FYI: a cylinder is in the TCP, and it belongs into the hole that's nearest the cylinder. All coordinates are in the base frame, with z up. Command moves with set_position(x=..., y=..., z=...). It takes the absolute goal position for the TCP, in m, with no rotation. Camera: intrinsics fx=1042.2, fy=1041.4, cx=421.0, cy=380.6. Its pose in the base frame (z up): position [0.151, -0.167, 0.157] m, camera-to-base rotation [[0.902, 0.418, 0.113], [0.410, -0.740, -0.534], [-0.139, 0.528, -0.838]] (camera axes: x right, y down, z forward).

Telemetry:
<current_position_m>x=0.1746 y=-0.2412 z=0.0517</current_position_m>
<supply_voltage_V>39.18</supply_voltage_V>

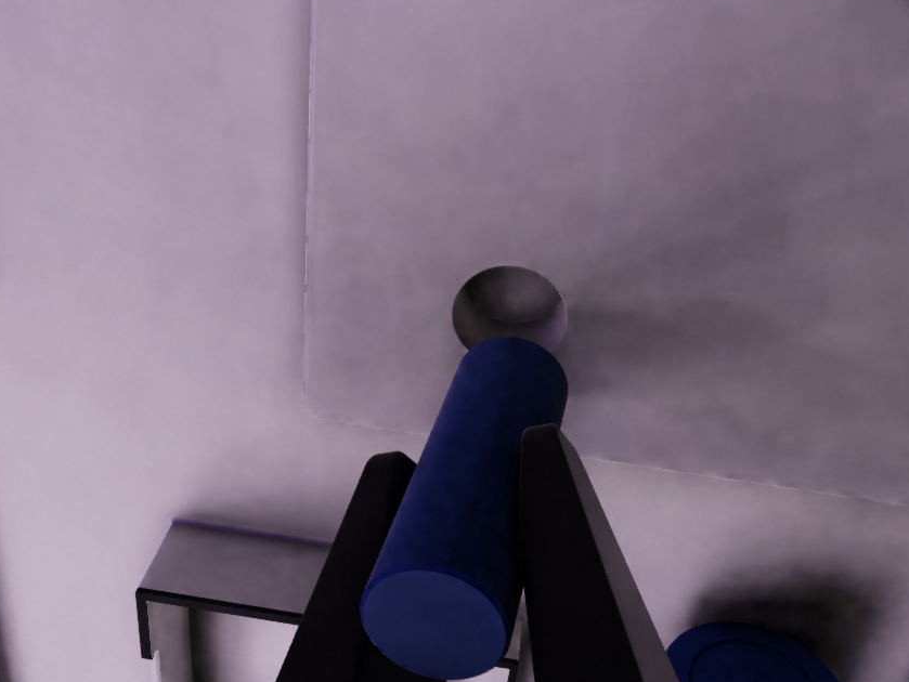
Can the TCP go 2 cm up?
set_position(x=0.1746, y=-0.2412, z=0.0717)

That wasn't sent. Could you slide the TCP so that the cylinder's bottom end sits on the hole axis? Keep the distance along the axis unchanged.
set_position(x=0.1713, y=-0.2372, z=0.0517)

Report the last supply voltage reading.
39.18 V
